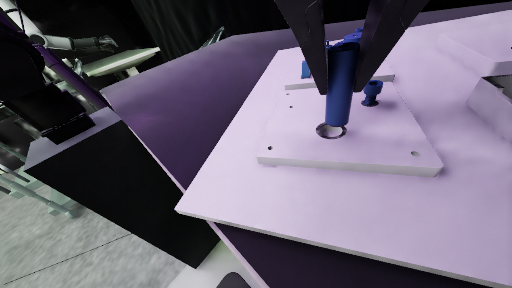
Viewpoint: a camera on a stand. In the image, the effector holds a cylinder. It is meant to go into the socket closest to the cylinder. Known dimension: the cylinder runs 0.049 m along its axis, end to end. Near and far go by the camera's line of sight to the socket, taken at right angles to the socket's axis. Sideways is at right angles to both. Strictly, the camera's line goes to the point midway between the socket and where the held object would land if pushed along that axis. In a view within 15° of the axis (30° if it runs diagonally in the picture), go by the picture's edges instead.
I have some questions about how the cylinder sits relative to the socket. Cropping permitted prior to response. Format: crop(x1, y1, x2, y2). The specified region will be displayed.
crop(250, 40, 390, 180)
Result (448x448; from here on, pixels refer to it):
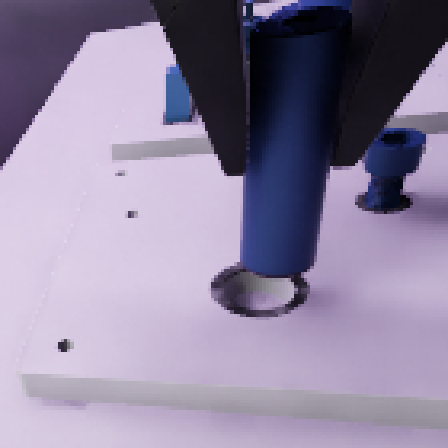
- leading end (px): (276, 260)
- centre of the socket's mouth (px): (258, 287)
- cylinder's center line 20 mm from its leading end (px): (284, 178)
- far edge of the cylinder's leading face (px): (277, 241)
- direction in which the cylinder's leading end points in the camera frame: [0.22, 0.75, 0.63]
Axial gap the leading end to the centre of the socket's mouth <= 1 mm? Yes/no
no
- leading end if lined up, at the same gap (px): (261, 251)
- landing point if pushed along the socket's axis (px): (272, 296)
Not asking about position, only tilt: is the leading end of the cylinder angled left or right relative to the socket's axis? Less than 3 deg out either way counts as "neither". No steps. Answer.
neither
